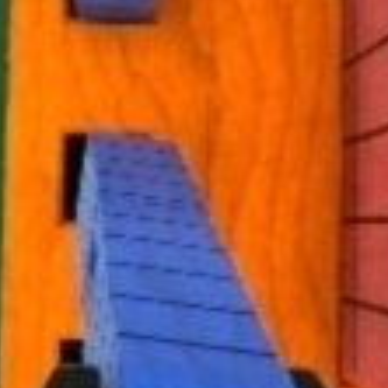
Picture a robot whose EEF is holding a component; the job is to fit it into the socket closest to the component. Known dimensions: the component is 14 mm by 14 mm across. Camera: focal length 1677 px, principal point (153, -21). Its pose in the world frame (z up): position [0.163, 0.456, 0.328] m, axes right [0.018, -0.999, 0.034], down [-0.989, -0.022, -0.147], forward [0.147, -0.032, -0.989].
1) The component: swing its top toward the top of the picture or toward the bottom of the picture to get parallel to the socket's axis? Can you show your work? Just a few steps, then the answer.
Bottom at (126, 179)
50 mm back along its center line: (141, 243)
If it were straight, that would be at (133, 168)
The difference has a component of 74.9 px toward the bottom of the picture
At about 7.85 px/mm, that's 74.9 / 7.85 = 9.5 mm
Its top leans asin(9.5 / 50) = 11° that way, so its bottom points toward the top of the picture
So: up

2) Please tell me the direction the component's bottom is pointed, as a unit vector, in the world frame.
[0.19, 0.02, -0.98]

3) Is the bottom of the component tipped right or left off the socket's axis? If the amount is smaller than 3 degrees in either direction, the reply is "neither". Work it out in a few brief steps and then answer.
Bottom at (126, 179)
50 mm back along its center line: (141, 243)
If it were straight, that would be at (133, 168)
The difference has a component of 8.3 px right
At about 7.78 px/mm, that's 8.3 / 7.78 = 1.1 mm
Its top leans asin(1.1 / 50) = 1° that way, so its bottom points left
So: neither

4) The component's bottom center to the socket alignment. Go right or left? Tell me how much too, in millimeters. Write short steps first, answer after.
Bottom at (126, 179), socket at (106, 177)
Gap along the axis ≈ 32.1 mm
Pushed straight in, it lands at (123, 184)
Its miss has a component of 16.4 px right
Scale that way ≈ 5.65 px/mm
Offset = 16.4 / 5.65 = 2.9 mm
So: 2.9 mm left

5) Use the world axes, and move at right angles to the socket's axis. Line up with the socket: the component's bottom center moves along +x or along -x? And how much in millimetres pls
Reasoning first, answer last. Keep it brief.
Move right ≈ -2.9 mm, along [0.02, -1.00, 0.00]
Move toward the bottom of the picture ≈ -1.3 mm, along [-1.00, -0.02, 0.00]
x: -2.9 × 0.02 + -1.3 × -1.0 = 1.2 mm
So: 1.2 mm +x

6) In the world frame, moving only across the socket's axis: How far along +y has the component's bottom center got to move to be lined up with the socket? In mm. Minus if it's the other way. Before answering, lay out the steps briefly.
Move right ≈ -2.9 mm, along [0.02, -1.00, 0.00]
Move toward the bottom of the picture ≈ -1.3 mm, along [-1.00, -0.02, 0.00]
y: -2.9 × -1.0 + -1.3 × -0.02 = 2.9 mm
So: 2.9

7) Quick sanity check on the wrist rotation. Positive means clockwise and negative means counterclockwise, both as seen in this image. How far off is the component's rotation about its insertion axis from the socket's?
7°

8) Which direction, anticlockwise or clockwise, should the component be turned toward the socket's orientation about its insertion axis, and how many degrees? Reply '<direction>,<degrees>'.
anticlockwise,7

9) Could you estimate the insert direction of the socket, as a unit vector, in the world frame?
[0.00, 0.00, -1.00]

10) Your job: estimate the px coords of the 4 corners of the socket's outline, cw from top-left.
(61, 129), (153, 131), (152, 224), (59, 223)

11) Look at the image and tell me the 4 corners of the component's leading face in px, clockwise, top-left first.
(89, 129), (177, 142), (163, 228), (76, 216)

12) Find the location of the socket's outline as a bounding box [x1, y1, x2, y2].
[59, 129, 153, 224]
